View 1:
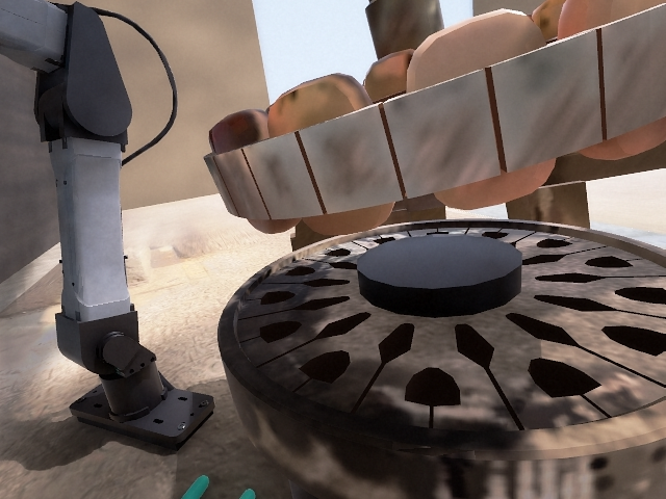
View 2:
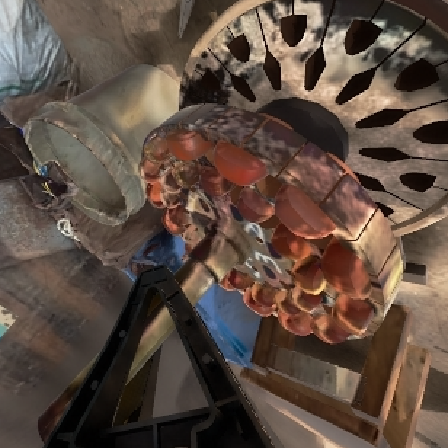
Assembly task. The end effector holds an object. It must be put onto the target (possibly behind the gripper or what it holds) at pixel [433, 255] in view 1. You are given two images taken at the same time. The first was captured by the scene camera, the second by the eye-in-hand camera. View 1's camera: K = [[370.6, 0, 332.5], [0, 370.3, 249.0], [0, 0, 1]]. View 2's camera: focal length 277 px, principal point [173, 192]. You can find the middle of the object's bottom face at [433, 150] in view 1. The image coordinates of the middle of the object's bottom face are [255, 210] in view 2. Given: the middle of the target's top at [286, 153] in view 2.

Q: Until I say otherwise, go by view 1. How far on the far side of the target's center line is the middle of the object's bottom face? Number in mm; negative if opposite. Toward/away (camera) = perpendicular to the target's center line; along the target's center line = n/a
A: -11
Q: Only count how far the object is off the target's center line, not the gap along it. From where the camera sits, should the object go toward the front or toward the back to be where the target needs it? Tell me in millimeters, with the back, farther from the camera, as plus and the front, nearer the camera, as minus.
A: +11 mm
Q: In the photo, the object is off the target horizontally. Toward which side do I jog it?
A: The left side
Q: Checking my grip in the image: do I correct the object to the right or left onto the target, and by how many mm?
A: Left, 2 mm
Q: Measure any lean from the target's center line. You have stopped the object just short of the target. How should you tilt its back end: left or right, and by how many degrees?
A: Right, 9°
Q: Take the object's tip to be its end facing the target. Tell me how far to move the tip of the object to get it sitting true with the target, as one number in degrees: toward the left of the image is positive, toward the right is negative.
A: 9°
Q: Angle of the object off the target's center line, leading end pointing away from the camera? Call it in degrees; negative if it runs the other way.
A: 7
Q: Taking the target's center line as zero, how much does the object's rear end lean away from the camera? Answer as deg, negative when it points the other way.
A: -7
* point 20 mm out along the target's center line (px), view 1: [431, 204]
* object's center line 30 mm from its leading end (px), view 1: [411, 50]
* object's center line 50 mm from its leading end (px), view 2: [194, 277]
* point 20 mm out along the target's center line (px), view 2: [273, 173]
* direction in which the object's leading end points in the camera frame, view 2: [0.69, -0.62, 0.36]
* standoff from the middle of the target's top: 39 mm
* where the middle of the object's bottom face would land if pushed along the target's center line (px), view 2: [281, 166]
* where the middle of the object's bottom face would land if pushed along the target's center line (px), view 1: [439, 265]
